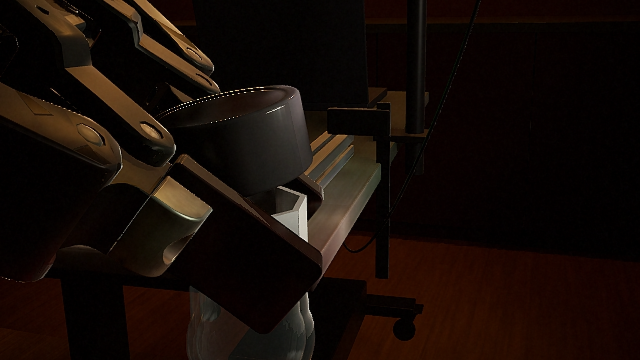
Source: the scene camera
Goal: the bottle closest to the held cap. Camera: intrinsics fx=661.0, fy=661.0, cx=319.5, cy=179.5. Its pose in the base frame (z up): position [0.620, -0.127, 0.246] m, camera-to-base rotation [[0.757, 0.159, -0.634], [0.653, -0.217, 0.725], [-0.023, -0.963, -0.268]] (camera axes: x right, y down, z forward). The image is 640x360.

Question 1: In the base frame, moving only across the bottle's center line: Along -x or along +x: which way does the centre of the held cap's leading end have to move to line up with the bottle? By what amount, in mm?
2.1 mm +x

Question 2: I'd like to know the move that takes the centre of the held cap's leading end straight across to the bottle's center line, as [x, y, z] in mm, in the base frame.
[2.1, -1.6, 0.0]

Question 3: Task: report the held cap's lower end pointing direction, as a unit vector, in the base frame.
[0.10, 0.16, -0.98]

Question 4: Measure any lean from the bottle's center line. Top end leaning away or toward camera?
toward

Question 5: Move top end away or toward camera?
away

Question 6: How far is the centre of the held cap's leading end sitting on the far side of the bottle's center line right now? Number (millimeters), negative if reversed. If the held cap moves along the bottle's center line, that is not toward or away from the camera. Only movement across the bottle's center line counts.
2.7

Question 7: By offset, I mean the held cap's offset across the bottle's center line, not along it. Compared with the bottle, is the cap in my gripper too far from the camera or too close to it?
It's too far from the camera.
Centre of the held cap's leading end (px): [239, 176]
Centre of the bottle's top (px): [241, 201]
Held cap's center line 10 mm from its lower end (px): [228, 135]
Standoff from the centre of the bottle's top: 5.4 mm
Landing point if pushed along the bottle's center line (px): [240, 198]
